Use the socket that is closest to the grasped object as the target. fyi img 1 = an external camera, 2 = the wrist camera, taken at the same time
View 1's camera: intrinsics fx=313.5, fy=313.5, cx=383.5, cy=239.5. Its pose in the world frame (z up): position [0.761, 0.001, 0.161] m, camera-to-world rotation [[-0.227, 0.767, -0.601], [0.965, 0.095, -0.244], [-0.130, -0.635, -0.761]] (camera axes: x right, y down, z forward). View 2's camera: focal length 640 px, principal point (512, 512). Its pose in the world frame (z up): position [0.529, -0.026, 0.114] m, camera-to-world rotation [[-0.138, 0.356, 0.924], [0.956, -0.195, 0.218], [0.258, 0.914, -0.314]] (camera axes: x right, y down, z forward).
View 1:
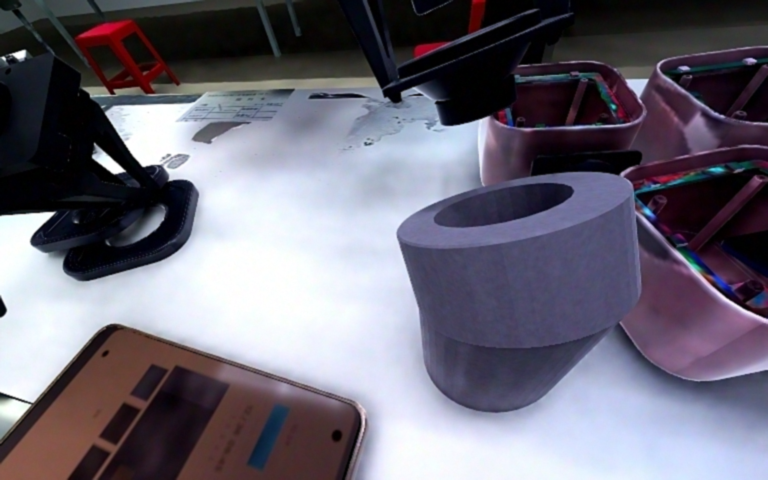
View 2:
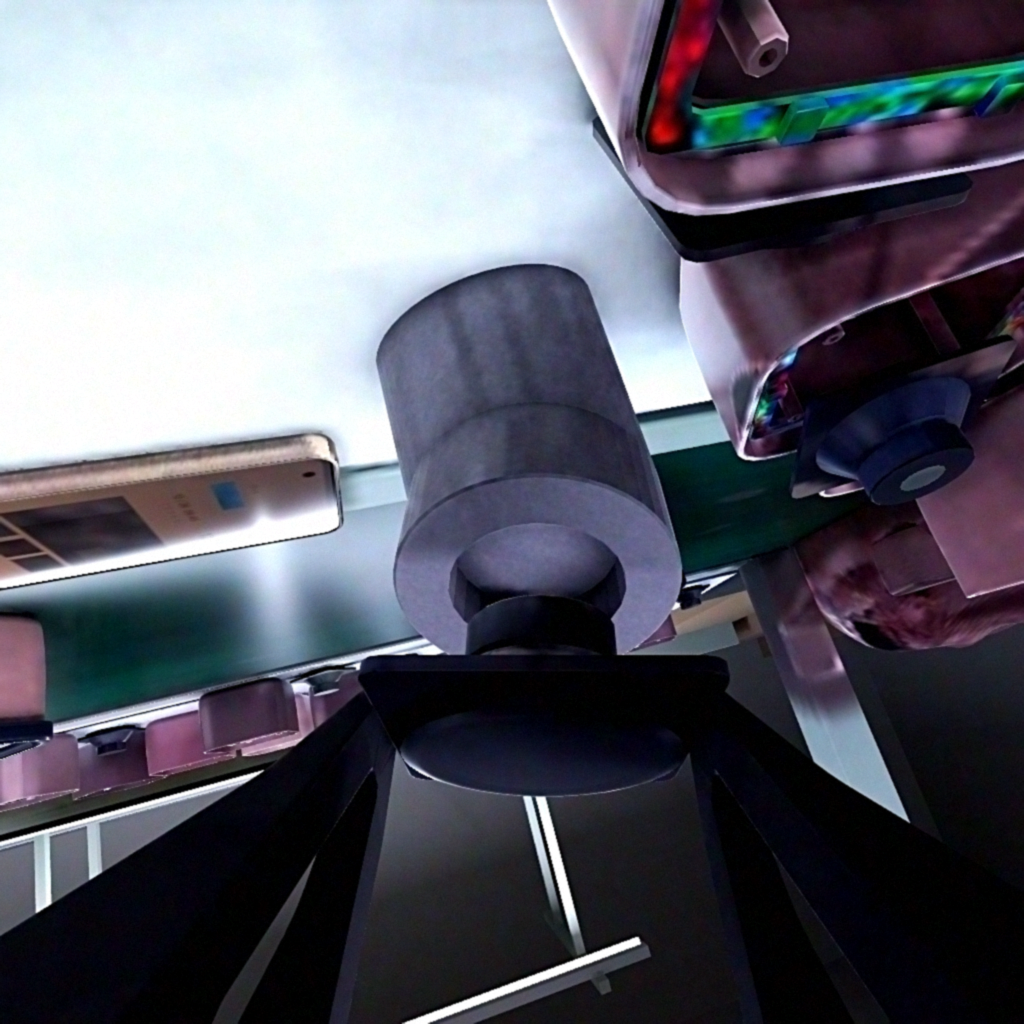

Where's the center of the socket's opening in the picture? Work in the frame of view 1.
(497, 203)
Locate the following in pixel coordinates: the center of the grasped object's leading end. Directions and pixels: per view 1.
(477, 112)
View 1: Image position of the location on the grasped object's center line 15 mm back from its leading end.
(468, 68)
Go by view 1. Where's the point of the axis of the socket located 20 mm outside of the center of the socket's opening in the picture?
(485, 143)
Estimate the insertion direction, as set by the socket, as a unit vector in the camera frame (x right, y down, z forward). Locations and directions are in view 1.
[0.29, 0.92, 0.27]
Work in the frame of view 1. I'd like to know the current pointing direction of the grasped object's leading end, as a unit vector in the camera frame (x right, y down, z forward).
[0.35, 0.83, 0.44]
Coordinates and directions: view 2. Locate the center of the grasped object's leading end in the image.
(540, 630)
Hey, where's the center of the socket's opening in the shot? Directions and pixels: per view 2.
(536, 590)
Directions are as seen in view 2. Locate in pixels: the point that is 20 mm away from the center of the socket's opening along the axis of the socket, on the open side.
(538, 656)
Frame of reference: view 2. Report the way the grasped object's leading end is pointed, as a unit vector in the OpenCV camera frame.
[0.02, -0.79, 0.62]
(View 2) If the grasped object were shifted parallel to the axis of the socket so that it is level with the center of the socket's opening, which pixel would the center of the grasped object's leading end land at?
(537, 525)
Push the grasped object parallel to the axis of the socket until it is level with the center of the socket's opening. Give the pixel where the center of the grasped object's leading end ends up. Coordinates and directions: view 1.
(493, 190)
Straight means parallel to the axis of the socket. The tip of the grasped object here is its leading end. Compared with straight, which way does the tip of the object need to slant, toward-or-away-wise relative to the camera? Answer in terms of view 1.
Toward the camera
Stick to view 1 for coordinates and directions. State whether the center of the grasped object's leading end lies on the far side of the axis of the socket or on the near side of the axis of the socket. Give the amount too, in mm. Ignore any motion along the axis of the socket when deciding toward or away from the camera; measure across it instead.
21 mm to the far side
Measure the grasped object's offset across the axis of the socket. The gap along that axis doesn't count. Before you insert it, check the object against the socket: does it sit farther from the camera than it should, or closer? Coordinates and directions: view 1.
Farther
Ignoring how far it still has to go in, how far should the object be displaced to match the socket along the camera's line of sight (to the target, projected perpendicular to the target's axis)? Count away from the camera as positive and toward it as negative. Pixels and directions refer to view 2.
+21 mm
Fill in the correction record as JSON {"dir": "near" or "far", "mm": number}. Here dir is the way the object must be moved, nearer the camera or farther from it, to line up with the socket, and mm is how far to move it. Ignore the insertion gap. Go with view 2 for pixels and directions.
{"dir": "far", "mm": 21}
